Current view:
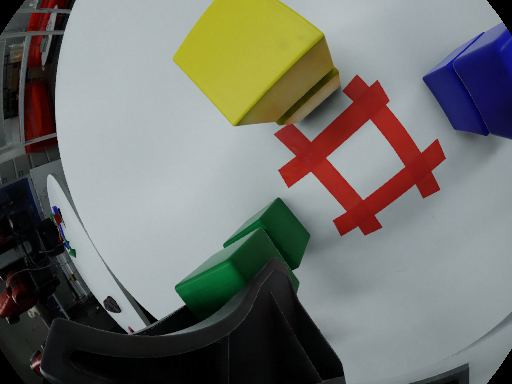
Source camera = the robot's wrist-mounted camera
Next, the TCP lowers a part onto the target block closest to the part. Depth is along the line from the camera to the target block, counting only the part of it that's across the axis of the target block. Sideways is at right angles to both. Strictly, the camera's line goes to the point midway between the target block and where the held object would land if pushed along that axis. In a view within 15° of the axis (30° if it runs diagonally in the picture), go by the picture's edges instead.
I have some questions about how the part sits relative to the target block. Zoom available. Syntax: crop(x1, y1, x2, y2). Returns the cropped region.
crop(170, 160, 340, 330)
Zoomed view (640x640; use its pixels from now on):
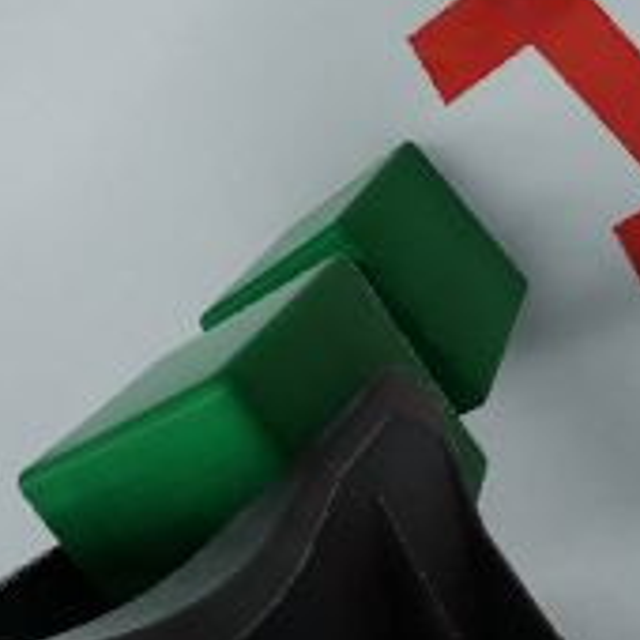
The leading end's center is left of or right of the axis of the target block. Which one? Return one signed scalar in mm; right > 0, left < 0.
3.1
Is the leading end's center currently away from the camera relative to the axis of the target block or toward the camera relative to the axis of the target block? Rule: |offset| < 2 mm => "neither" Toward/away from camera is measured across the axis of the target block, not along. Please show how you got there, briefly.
Leading end at [318, 410], target block at [330, 366]
Gap along the axis ≈ 17.5 mm
Pushed straight on, it lands at [353, 359]
Its miss has a component of 18.6 px toward the camera
Scale that way ≈ 3.34 px/mm
Offset = 18.6 / 3.34 = 5.6 mm
=> Toward
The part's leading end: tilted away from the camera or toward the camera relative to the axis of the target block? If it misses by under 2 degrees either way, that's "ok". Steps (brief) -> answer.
If it were straight, the part would be seen about 48° from end-on
It's seen about 37° from end-on
Its back end leans 48 - 37 = 11° toward the camera, so its leading end points away from the camera
=> Away
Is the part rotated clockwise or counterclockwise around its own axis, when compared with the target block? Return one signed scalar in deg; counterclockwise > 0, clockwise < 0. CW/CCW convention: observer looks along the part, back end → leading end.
-4
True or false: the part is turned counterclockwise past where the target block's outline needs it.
False
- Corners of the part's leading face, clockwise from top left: [161, 356], [346, 247], [494, 460], [295, 537]
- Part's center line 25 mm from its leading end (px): [266, 481]
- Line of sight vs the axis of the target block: 45 degrees
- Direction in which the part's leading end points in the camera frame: [0.34, -0.17, 0.93]
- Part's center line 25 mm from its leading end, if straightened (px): [257, 498]
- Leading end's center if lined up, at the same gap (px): [295, 417]
